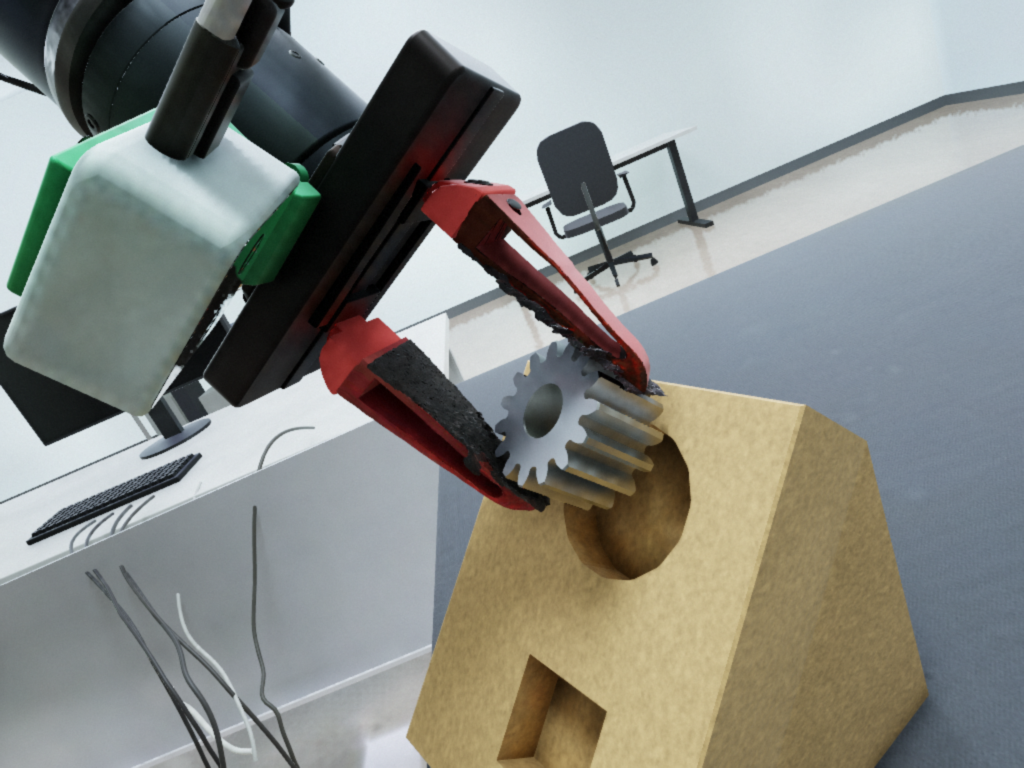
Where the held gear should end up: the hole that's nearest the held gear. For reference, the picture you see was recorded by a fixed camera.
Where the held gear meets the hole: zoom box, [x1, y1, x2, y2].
[430, 310, 820, 700]
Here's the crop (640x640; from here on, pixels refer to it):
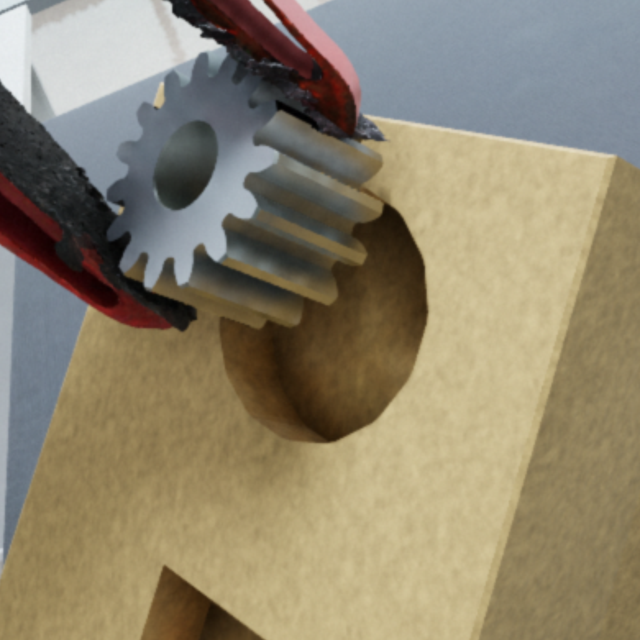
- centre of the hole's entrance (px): (314, 308)
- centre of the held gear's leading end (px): (289, 212)
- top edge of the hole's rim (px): (353, 183)
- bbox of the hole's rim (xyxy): [219, 182, 427, 443]
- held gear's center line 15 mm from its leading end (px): (229, 185)
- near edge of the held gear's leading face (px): (377, 235)
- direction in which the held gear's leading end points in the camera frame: [0.77, 0.35, 0.54]
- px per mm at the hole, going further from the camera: 4.6
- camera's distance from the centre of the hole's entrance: 18.5 cm
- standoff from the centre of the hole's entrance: 4 mm
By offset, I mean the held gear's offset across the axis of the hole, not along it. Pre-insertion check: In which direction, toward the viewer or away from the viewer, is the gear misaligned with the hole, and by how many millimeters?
Away from the viewer, 9 mm
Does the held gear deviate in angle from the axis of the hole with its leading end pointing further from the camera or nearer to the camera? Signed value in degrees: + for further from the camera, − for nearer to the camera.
-5
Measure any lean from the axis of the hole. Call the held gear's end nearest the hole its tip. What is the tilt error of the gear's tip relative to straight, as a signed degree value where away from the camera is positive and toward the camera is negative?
-5°
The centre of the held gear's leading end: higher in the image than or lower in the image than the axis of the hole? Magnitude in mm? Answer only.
15 mm higher
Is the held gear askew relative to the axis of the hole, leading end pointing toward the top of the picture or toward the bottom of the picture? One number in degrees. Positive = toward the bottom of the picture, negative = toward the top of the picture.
3
